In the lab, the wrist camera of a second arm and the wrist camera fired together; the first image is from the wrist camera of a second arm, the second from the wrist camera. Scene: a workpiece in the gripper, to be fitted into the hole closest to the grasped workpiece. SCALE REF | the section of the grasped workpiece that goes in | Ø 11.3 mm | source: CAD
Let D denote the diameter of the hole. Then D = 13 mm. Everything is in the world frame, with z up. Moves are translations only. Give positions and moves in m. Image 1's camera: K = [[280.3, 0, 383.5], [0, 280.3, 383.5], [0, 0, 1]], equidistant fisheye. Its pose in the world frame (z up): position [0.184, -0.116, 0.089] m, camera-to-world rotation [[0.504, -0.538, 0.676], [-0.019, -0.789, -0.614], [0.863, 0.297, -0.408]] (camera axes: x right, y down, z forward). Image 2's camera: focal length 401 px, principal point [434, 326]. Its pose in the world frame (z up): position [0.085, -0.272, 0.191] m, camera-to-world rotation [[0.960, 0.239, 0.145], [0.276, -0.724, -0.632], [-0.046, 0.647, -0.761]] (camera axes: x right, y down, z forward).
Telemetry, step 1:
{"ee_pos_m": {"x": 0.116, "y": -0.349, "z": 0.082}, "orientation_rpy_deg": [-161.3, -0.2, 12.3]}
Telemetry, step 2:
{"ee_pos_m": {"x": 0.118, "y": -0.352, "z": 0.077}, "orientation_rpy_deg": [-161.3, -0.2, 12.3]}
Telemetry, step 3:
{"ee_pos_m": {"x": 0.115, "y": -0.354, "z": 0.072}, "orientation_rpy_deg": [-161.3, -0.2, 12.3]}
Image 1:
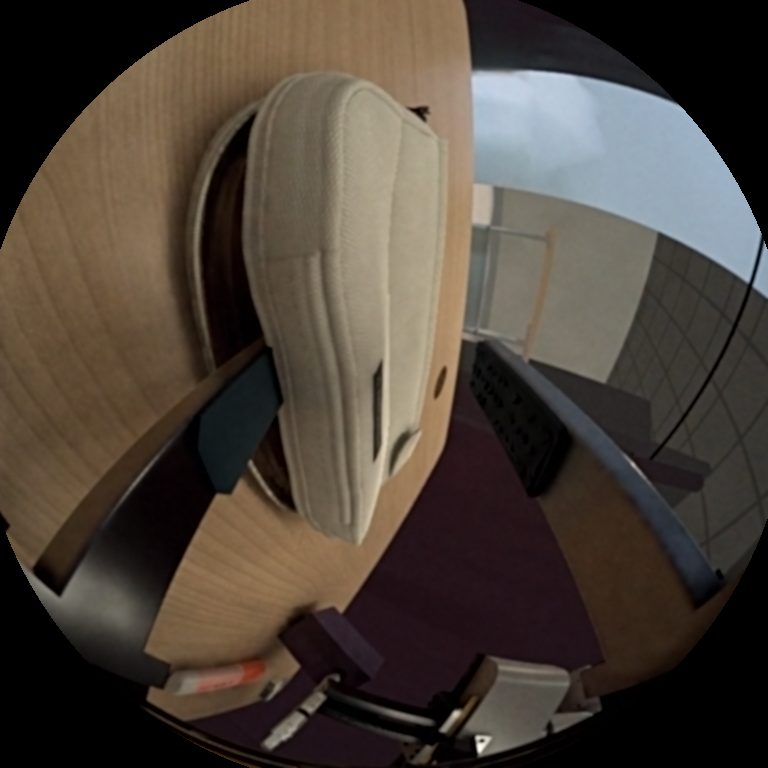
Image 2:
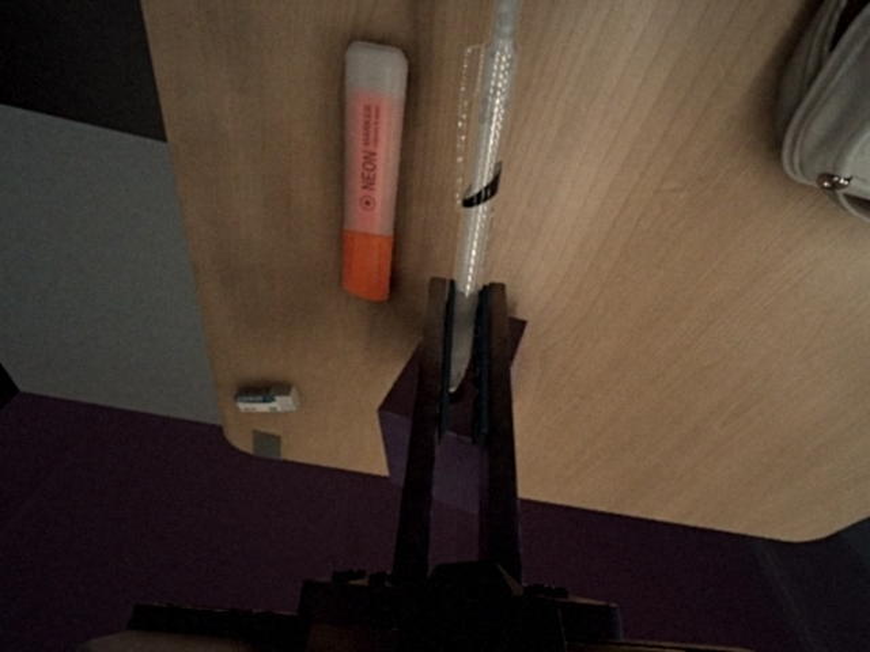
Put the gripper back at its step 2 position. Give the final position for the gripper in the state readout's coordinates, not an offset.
{"x": 0.118, "y": -0.352, "z": 0.077}
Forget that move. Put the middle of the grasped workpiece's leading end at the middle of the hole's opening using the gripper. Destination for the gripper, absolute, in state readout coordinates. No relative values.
{"x": 0.116, "y": -0.356, "z": 0.072}
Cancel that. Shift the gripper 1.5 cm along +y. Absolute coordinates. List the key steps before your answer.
Now at {"x": 0.115, "y": -0.354, "z": 0.072}
Move by {"x": 0.000, "y": 0.015, "z": 0.000}
x: 0.115 + 0.000 = 0.115
y: -0.354 + 0.015 = -0.339
z: 0.072 + 0.000 = 0.072
So: {"x": 0.115, "y": -0.339, "z": 0.072}
